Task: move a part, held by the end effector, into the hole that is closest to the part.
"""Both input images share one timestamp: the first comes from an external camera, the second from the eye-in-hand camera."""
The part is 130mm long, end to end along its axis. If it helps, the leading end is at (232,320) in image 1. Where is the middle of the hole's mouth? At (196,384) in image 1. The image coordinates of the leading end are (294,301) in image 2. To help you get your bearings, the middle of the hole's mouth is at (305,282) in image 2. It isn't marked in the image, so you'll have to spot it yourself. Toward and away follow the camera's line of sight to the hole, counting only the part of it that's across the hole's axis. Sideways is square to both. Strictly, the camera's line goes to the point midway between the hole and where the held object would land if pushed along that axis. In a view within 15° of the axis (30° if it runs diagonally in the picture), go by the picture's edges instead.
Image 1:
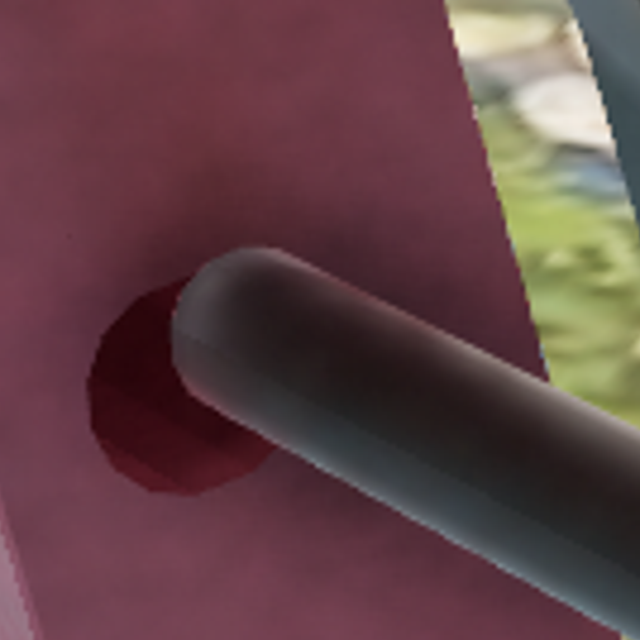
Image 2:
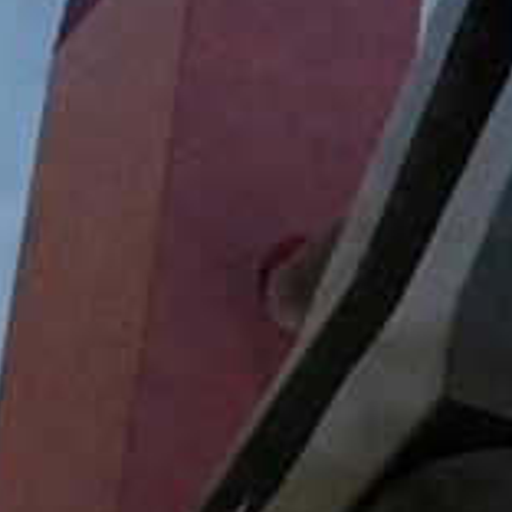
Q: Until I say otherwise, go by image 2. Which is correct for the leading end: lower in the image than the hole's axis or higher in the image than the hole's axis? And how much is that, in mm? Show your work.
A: Leading end at (294,301), hole at (305,282)
Gap along the axis ≈ 1.9 mm
Pushed straight in, it lands at (287,307)
Its miss has a component of 27.8 px down in the image
Scale that way ≈ 11.34 px/mm
Offset = 27.8 / 11.34 = 2.5 mm
=> 2.5 mm lower
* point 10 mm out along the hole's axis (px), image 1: (305,448)
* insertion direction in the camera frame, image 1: [-0.31, -0.21, 0.92]
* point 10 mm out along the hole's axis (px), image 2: (348,249)
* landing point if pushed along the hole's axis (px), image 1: (212,309)

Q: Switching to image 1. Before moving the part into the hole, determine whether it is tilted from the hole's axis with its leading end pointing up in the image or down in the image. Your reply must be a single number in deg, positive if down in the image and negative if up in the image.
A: 0

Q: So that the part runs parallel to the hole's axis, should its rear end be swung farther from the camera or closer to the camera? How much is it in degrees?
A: 1° closer
